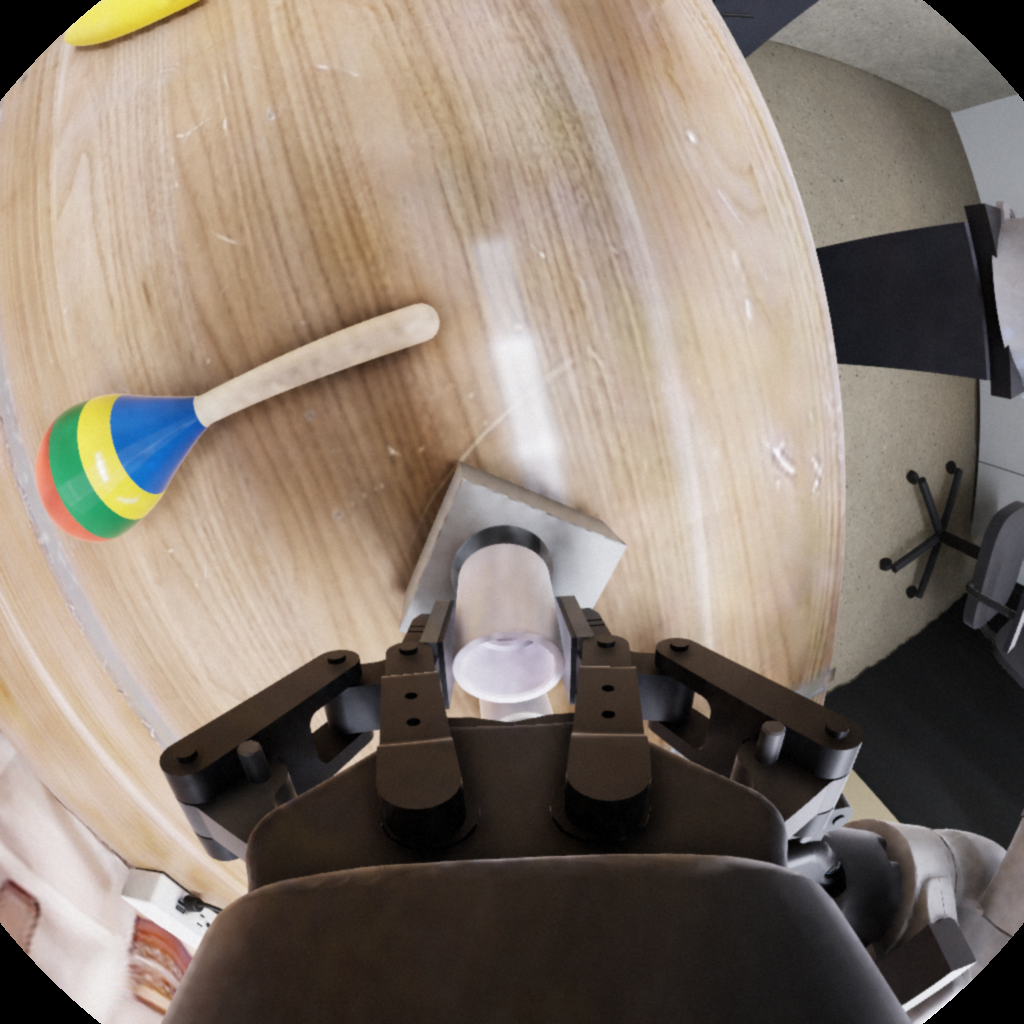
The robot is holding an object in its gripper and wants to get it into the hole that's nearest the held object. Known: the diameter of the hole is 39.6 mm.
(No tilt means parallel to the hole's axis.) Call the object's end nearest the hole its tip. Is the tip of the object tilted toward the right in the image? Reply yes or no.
yes
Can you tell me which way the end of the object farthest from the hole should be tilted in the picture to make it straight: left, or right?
Right
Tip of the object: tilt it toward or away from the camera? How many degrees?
Away, 11.0°
